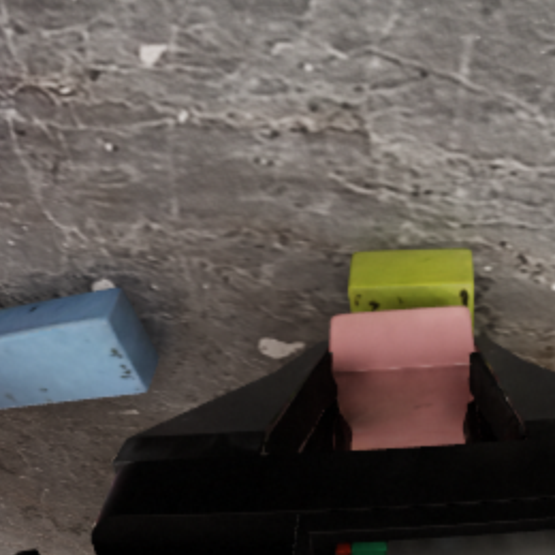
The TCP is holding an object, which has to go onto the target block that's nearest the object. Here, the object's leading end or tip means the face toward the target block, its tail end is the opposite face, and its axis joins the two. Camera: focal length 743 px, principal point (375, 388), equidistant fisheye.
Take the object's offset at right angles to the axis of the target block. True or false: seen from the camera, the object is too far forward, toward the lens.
True
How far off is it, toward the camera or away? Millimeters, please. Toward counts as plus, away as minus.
+8.6 mm
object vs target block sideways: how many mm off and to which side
2.3 mm, left
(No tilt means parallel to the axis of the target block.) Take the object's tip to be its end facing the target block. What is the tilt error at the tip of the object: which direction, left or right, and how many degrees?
Left, 4°
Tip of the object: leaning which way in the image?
Left
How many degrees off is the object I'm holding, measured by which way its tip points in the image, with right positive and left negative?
-4°
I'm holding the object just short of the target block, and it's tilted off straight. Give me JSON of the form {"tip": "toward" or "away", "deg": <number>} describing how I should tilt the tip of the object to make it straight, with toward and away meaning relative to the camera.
{"tip": "away", "deg": 12}
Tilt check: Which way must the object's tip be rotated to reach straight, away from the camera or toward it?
The tip must be rotated 12° away from the camera.
